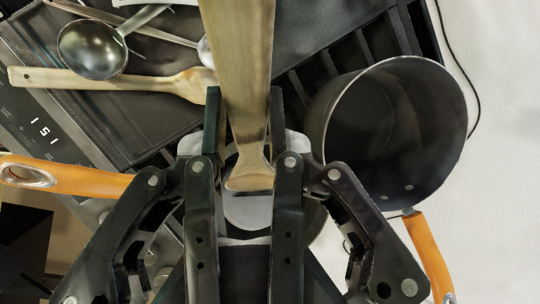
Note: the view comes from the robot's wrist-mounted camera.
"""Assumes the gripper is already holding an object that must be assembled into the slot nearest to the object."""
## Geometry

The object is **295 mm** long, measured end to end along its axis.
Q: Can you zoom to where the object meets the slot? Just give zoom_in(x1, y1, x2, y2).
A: zoom_in(240, 70, 390, 220)
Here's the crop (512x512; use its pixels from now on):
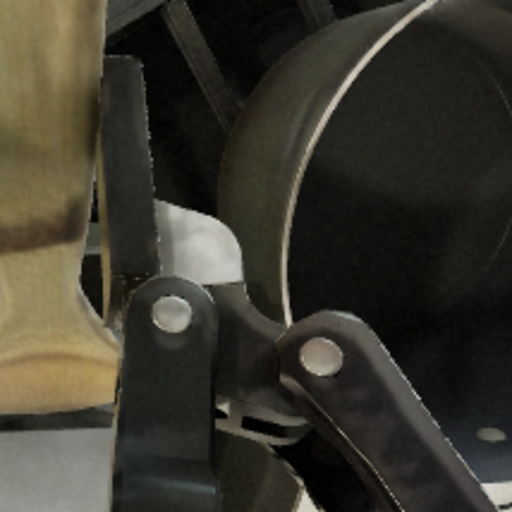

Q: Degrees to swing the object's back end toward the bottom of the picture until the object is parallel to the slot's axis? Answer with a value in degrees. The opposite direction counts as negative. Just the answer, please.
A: 1

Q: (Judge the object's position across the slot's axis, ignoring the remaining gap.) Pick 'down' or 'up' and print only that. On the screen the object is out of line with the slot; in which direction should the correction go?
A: down

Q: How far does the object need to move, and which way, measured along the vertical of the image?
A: 2 mm toward the bottom

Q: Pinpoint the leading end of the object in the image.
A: (48, 406)

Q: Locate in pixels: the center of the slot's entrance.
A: (53, 418)

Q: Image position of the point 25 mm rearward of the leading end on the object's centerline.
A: (47, 390)

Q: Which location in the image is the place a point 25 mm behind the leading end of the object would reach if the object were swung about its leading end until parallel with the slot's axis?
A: (60, 391)

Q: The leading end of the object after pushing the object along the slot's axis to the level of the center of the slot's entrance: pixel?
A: (43, 413)

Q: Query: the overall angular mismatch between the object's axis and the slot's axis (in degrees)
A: 11 degrees
